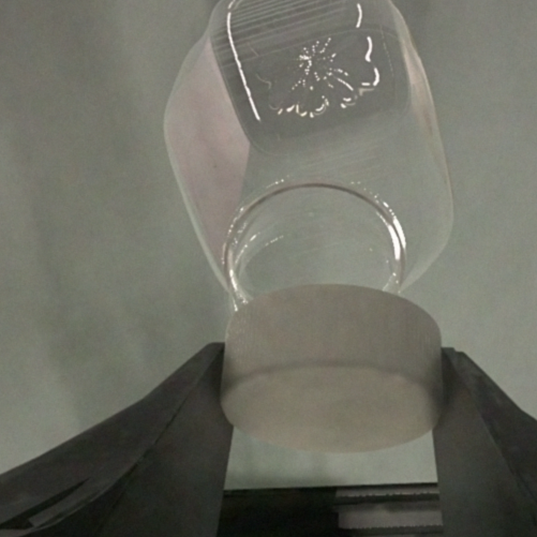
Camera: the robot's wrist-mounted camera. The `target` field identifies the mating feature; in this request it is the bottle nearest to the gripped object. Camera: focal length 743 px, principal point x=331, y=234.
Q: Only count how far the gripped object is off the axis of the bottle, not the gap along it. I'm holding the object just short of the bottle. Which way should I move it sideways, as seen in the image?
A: Left.

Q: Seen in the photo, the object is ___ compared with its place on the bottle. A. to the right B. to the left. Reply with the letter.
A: A

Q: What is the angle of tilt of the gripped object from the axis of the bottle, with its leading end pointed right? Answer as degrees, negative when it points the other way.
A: 4

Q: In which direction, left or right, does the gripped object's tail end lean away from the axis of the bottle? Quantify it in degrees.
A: left, 4 deg

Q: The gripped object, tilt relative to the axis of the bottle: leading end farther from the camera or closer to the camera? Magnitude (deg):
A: closer, 26 deg

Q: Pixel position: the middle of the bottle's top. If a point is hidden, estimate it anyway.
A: x=315, y=302

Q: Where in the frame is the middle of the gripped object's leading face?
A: x=333, y=340

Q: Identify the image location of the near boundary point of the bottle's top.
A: x=312, y=224

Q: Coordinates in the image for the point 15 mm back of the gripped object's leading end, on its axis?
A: x=331, y=411

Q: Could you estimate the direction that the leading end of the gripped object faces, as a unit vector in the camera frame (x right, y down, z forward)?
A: [0.03, -0.81, 0.59]

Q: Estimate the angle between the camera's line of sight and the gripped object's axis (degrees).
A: 62 deg

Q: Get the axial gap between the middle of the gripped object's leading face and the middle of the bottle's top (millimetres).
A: 13.7 mm

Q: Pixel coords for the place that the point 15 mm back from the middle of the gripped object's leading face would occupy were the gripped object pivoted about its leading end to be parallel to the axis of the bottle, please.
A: x=335, y=388

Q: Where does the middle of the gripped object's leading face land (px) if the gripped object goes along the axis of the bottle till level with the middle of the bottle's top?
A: x=331, y=303

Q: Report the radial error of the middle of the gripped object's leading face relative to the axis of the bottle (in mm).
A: 3.7 mm
